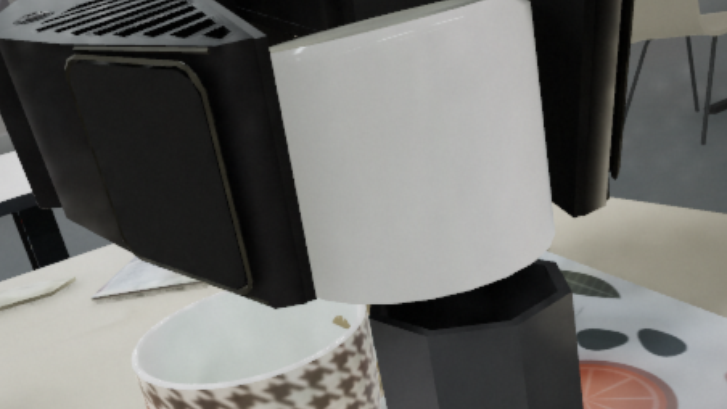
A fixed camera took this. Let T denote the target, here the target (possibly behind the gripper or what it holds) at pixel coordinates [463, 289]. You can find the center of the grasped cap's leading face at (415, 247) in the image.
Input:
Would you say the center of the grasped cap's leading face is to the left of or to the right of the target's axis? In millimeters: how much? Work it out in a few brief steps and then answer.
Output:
Lower end at (415, 247), target at (463, 289)
Gap along the axis ≈ 7.8 mm
Pushed straight on, it lands at (426, 306)
Its miss has a component of 39.4 px to the left
Scale that way ≈ 8.38 px/mm
Offset = 39.4 / 8.38 = 4.7 mm
So: Left, 4.7 mm
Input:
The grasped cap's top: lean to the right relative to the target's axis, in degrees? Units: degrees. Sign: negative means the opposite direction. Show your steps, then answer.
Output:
Lower end at (415, 247)
20 mm back along its center line: (385, 76)
If it were straight, that would be at (386, 75)
The difference has a component of 1.2 px to the left
At about 9.44 px/mm, that's 1.2 / 9.44 = 0.1 mm
Its top leans asin(0.1 / 20) = 0° that way
So: 0
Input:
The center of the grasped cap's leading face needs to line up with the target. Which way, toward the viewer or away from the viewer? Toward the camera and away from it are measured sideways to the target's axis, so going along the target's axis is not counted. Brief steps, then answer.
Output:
Lower end at (415, 247), target at (463, 289)
Gap along the axis ≈ 7.8 mm
Pushed straight on, it lands at (426, 306)
Its miss has a component of 12.0 px toward the viewer
Scale that way ≈ 3.26 px/mm
Offset = 12.0 / 3.26 = 3.7 mm
So: Away
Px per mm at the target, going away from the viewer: 3.2
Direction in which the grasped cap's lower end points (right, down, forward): [0.24, 0.91, 0.33]
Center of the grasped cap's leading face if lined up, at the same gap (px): (454, 230)
